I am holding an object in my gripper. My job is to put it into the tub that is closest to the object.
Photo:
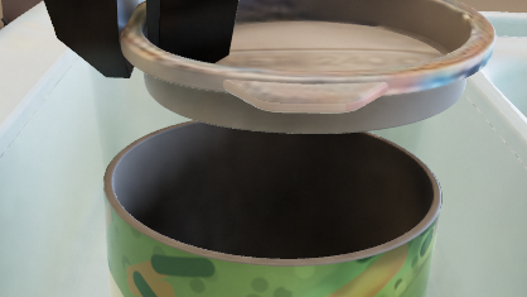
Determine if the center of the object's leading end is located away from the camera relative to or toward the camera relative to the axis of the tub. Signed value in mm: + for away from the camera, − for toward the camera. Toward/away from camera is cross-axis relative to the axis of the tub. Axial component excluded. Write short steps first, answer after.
Leading end at (304, 71), tub at (273, 172)
Gap along the axis ≈ 19.0 mm
Pushed straight in, it lands at (298, 166)
Its miss has a component of 7.5 px away from the camera
Scale that way ≈ 2.25 px/mm
Offset = 7.5 / 2.25 = 3.3 mm
So: 3.3
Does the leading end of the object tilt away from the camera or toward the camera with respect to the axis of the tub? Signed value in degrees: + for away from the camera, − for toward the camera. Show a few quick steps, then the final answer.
If it were straight, the object would be seen about 73° from end-on
It's seen about 70° from end-on
Its back end leans 73 - 70 = 3° toward the camera, so its leading end points away from the camera
So: 3
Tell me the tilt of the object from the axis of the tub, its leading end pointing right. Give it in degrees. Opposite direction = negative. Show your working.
Leading end at (304, 71)
10 mm back along its center line: (306, 17)
If it were straight, that would be at (308, 16)
The difference has a component of 2.2 px left
At about 5.72 px/mm, that's 2.2 / 5.72 = 0.4 mm
Its back end leans asin(0.4 / 10) = 2° that way, so its leading end points right
So: 2
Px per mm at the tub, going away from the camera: 2.3
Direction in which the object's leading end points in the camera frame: [-0.01, 0.89, 0.45]
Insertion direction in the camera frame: [-0.05, 0.91, 0.41]
